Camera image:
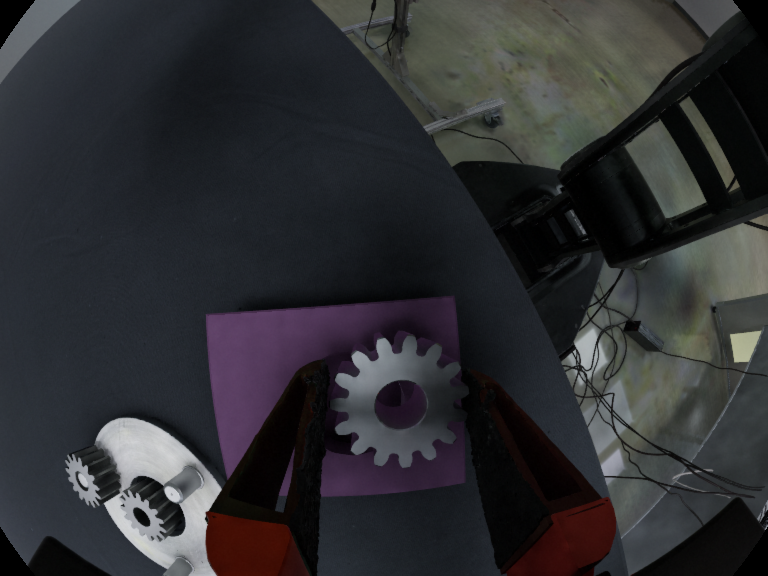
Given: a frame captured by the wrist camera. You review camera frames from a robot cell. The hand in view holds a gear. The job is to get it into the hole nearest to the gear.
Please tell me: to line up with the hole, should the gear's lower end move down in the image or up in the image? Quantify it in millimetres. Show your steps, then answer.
Leading end at (393, 387), hole at (349, 405)
Gap along the axis ≈ 16.4 mm
Pushed straight in, it lands at (390, 379)
Its miss has a component of 25.8 px up in the image
Scale that way ≈ 2.28 px/mm
Offset = 25.8 / 2.28 = 11.3 mm
Answer: Down, 11.3 mm
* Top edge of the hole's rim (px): (349, 351)
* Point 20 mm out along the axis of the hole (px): (345, 418)
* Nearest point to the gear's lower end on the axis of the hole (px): (346, 416)
